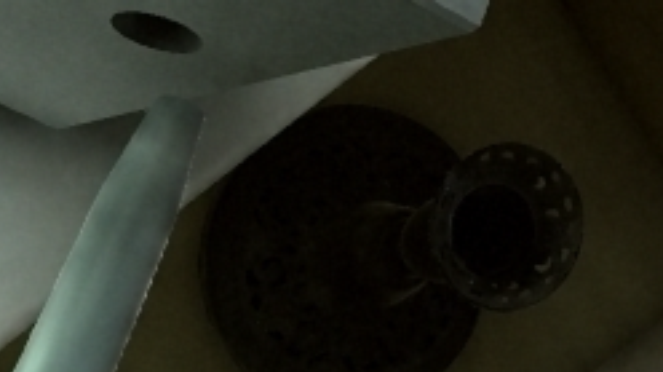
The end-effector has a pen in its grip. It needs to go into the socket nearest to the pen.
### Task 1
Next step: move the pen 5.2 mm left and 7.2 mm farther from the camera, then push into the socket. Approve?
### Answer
No. That move goes the wrong way. Swing the pen's rear end 5 degrees right and 9 degrees farther from the camera, pivoting on its leading end. Shift the pen 5.2 mm left and 7.2 mm closer to the camera. Then slide it straight in.

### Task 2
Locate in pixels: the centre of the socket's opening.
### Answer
(156, 32)

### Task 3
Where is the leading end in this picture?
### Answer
(179, 109)

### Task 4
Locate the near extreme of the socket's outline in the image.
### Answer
(161, 16)

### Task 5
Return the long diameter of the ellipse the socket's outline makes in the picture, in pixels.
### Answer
96 px

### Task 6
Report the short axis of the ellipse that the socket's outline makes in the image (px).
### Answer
33 px

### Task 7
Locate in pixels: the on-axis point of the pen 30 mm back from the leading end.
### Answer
(74, 347)

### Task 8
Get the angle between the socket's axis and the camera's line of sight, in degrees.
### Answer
71 degrees

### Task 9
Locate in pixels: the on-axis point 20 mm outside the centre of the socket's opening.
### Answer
(95, 210)

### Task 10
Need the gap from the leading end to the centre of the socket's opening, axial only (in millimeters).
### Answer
5.0 mm

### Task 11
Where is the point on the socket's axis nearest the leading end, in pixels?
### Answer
(141, 77)

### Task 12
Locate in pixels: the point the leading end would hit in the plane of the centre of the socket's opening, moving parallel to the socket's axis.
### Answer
(194, 67)

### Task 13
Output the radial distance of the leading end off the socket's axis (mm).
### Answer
8.9 mm
